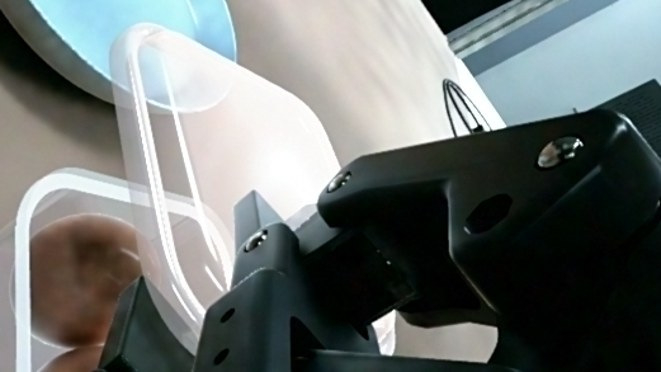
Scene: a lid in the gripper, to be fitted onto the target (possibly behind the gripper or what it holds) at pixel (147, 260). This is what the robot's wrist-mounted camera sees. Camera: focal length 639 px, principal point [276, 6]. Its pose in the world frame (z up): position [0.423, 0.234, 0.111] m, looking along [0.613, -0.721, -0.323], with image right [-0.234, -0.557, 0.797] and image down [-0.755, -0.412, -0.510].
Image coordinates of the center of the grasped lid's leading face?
[252, 194]
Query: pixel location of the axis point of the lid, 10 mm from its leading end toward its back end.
[277, 177]
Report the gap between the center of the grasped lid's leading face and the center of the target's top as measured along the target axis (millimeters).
39.8 mm
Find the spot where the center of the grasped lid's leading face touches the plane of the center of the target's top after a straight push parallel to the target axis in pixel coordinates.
[156, 246]
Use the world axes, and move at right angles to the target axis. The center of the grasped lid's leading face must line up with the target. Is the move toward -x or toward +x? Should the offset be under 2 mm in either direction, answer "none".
-x
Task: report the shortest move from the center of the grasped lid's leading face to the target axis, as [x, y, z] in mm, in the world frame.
[-5.4, 4.8, 0.0]
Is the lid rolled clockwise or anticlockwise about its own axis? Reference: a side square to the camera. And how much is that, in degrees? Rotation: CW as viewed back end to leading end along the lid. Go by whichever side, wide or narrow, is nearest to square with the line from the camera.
Clockwise, 30°
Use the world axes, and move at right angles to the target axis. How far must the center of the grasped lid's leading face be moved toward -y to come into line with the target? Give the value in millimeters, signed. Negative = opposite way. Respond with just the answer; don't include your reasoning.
-4.8
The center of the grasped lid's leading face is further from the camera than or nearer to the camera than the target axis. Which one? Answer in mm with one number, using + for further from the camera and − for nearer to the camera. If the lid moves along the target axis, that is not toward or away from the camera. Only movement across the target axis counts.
6.6
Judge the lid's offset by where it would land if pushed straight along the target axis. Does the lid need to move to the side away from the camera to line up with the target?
No
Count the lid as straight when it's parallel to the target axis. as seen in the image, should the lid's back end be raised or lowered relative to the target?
it should be lowered.
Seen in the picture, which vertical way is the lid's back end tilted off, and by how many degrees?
Up, 6°
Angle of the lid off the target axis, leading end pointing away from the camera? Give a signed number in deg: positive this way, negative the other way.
0
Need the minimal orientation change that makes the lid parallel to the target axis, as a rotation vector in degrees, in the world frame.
[2, -5, 0]
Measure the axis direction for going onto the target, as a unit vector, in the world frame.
[0.00, 0.00, -1.00]
